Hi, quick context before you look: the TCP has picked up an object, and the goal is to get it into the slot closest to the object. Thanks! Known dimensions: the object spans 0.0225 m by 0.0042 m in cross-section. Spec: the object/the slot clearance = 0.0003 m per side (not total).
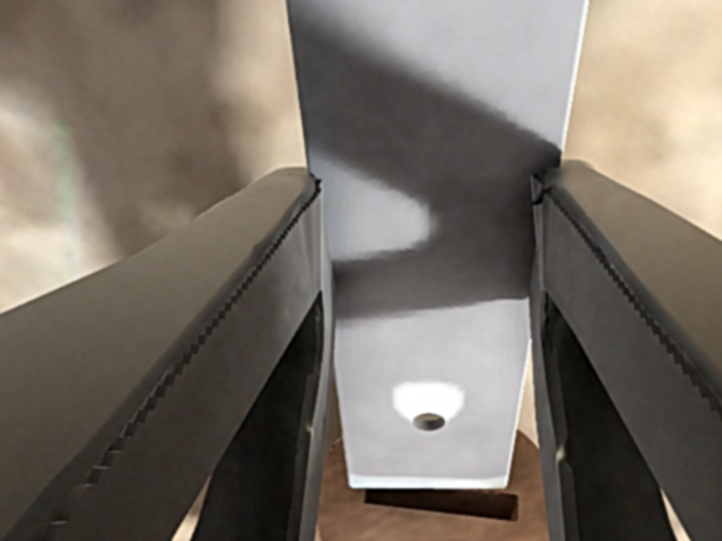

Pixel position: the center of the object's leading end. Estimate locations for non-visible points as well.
(427, 476)
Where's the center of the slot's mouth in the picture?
(441, 498)
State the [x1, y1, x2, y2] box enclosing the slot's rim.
[362, 476, 518, 522]
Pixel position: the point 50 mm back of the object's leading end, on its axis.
(432, 223)
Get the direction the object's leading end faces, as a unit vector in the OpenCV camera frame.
[0.02, 0.53, 0.85]
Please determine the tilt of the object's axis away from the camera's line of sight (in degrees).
30 deg
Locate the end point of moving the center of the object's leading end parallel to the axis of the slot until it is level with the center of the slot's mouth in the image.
(424, 497)
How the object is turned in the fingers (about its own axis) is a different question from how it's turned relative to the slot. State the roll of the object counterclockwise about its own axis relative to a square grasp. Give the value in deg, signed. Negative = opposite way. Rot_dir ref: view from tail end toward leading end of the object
0
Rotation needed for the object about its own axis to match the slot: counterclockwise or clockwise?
clockwise
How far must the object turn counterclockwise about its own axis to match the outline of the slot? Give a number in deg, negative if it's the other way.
-5
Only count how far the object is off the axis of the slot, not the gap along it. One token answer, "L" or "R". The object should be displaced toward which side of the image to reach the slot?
R
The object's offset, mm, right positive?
-2.6 mm
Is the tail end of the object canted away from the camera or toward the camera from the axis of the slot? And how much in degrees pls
toward, 5 deg
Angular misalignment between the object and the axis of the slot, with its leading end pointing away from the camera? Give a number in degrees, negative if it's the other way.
5
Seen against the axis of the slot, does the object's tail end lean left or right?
left
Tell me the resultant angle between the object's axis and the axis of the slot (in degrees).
6 deg
